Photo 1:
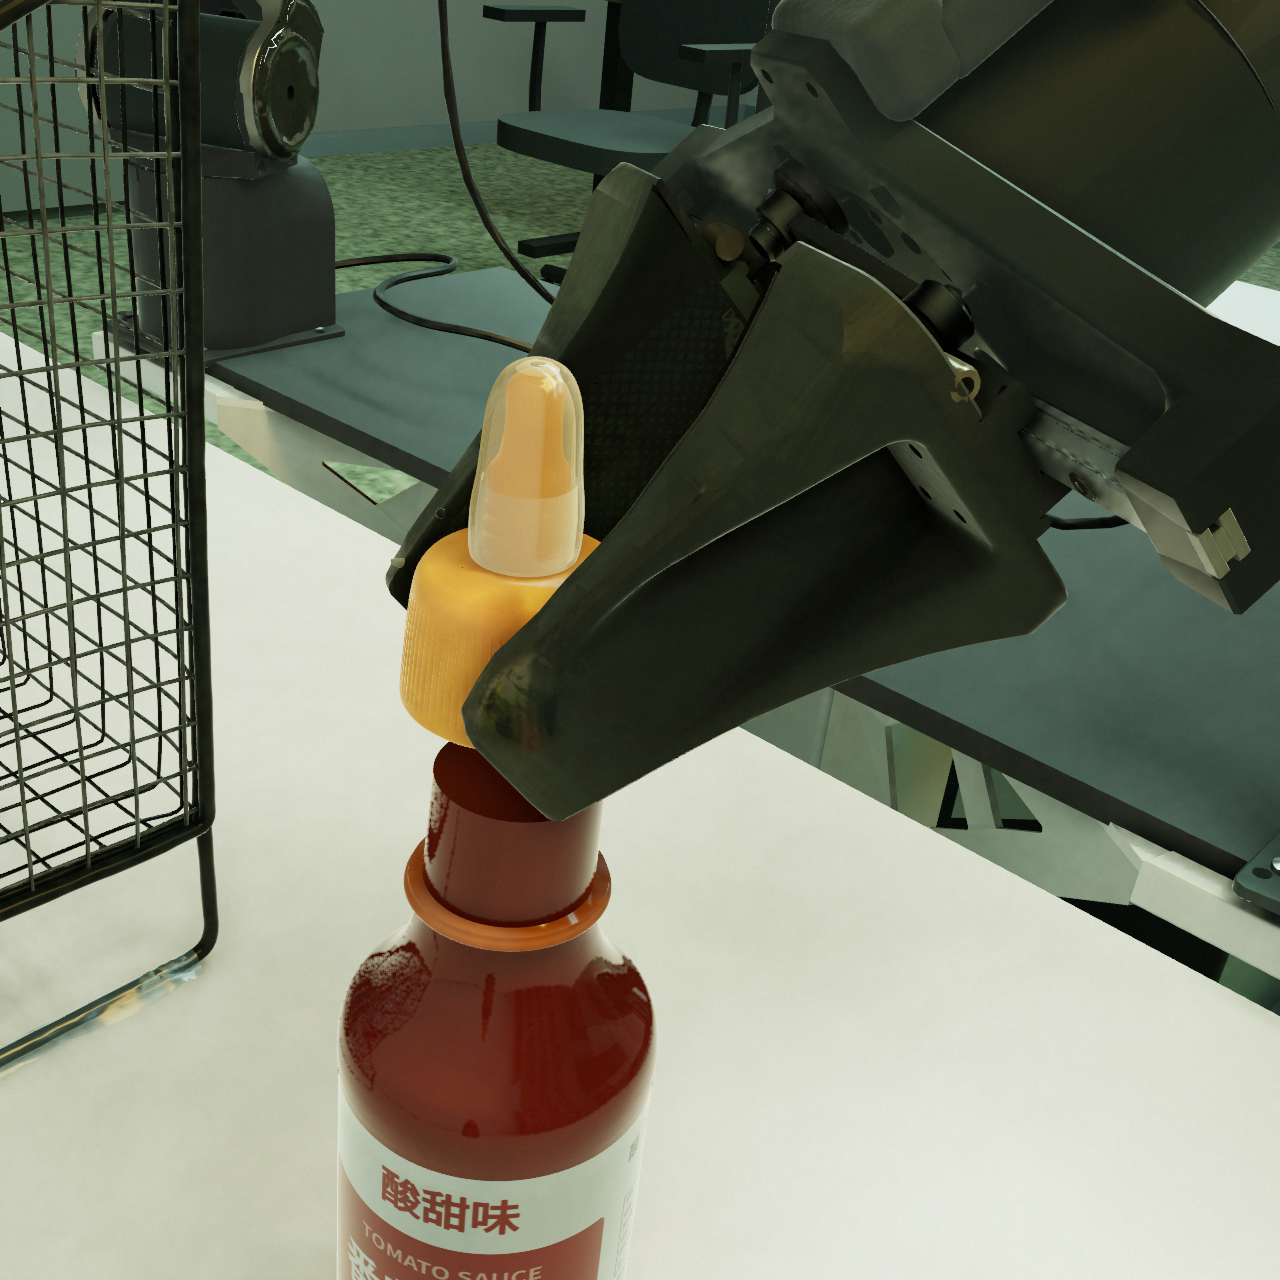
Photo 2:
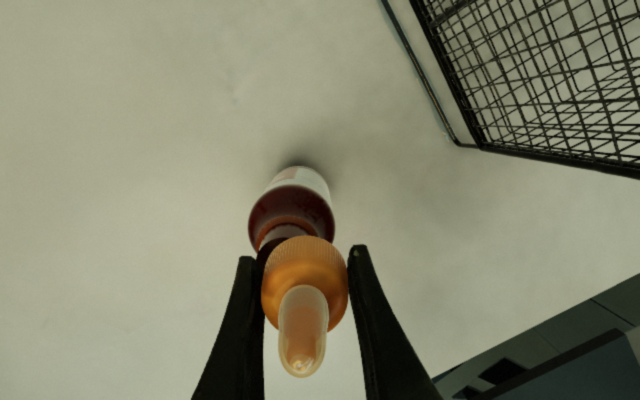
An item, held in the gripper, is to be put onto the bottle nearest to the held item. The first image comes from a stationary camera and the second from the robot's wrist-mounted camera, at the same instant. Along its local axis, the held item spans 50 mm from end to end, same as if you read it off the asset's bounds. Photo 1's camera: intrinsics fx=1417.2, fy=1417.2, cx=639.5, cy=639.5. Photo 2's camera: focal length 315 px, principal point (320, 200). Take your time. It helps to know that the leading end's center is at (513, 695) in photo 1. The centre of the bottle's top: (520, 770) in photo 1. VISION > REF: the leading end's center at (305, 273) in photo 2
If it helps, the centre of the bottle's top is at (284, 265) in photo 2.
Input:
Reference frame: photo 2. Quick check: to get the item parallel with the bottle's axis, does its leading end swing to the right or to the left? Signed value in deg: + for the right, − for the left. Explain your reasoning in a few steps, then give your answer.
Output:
Leading end at (305, 273)
30 mm back along its center line: (303, 318)
If it were straight, that would be at (303, 317)
The difference has a component of 0.6 px to the right
At about 3.27 px/mm, that's 0.6 / 3.27 = 0.2 mm
Its tail end leans asin(0.2 / 30) = 0° that way
Answer: 0

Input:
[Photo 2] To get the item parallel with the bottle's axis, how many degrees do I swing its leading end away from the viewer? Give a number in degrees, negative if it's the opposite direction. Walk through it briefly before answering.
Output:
Leading end at (305, 273)
30 mm back along its center line: (303, 318)
If it were straight, that would be at (303, 317)
The difference has a component of 0.8 px away from the viewer
At about 2.92 px/mm, that's 0.8 / 2.92 = 0.3 mm
Its tail end leans asin(0.3 / 30) = 1° that way, so its leading end points toward the viewer
Answer: 1

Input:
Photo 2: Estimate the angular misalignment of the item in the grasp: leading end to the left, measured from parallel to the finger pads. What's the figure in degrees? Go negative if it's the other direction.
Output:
-1
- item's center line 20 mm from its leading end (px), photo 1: (522, 570)
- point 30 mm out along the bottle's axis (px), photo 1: (533, 580)
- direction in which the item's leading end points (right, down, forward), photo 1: [-0.11, 0.88, 0.47]
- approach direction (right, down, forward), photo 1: [-0.10, 0.87, 0.48]
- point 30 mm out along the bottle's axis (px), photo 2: (276, 304)
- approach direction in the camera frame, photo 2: [-0.01, -0.22, 0.97]
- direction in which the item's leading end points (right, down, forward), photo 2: [-0.02, -0.23, 0.97]
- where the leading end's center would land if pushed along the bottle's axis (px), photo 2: (306, 266)
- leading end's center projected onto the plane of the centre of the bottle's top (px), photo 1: (510, 735)

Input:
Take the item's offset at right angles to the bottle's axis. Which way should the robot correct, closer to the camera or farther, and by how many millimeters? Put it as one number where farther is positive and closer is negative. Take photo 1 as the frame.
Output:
-8.9 mm

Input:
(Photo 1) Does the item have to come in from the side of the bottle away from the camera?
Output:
Yes
